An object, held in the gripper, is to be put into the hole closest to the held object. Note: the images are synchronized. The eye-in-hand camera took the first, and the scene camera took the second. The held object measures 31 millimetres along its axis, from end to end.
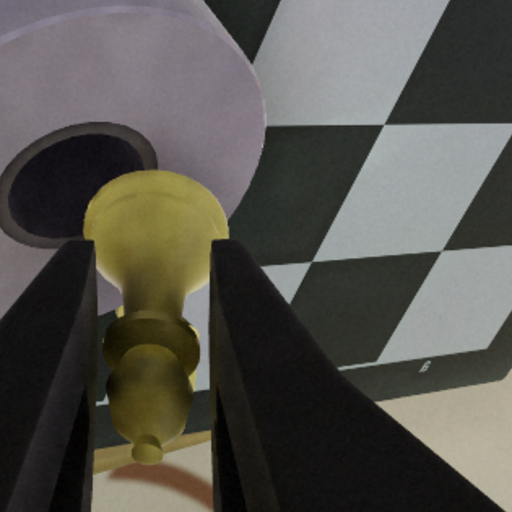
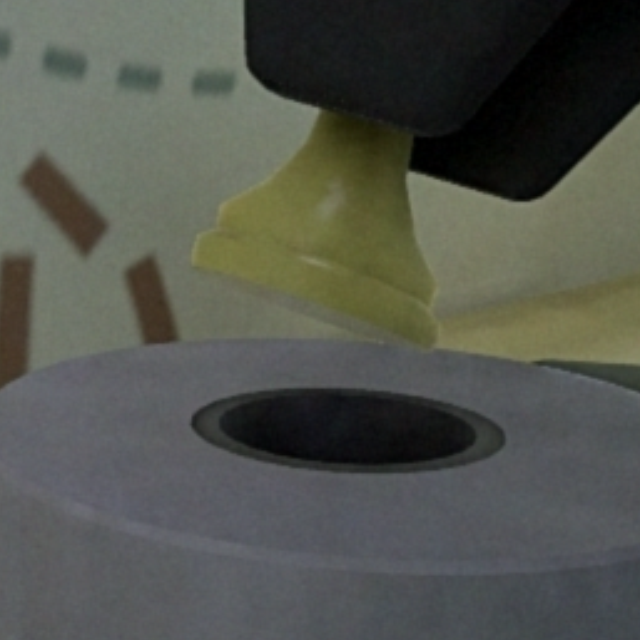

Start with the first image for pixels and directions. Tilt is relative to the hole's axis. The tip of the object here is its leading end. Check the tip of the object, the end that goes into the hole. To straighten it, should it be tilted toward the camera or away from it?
Toward the camera
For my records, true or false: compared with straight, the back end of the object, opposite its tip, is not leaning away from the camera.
True
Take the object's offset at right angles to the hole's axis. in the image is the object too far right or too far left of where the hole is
too far right
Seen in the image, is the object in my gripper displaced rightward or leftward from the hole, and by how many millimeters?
Rightward, 6.2 mm
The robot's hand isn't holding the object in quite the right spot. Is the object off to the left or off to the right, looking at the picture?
It's off to the right.
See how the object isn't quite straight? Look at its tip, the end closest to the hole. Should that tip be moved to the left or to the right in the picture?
Left
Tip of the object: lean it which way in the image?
Left
